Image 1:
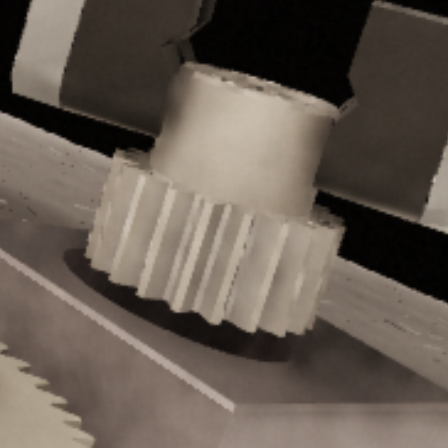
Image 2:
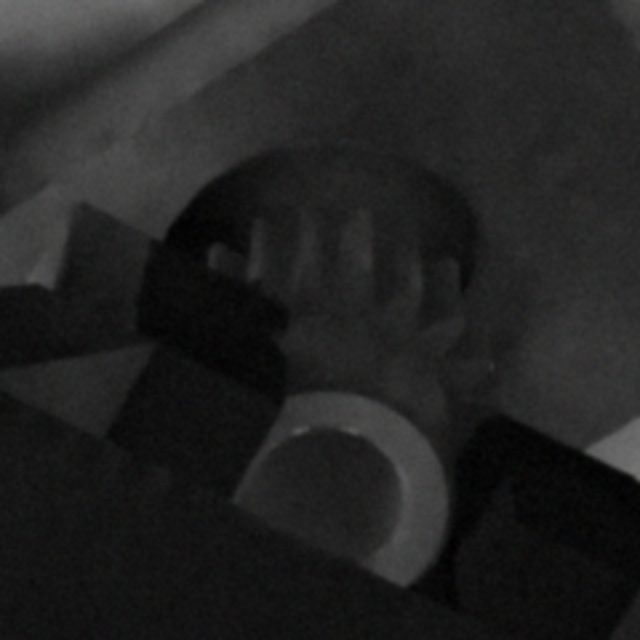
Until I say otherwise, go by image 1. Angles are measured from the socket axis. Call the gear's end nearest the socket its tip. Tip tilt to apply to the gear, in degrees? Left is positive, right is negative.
+5.4°
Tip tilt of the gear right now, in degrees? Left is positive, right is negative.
-5.4°
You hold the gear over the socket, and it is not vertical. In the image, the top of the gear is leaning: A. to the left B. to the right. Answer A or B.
A
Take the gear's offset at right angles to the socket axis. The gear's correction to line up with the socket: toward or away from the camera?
Away
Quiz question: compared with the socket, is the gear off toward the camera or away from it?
Toward it
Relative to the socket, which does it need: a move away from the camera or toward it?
away
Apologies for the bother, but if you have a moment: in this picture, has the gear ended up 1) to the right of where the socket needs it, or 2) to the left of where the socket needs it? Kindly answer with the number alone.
1
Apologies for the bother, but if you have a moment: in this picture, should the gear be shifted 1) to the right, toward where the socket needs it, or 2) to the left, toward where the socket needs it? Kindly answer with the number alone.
2
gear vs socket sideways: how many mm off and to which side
1.1 mm, right
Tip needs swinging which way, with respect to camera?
Toward the camera.
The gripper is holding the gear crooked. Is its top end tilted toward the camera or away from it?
toward
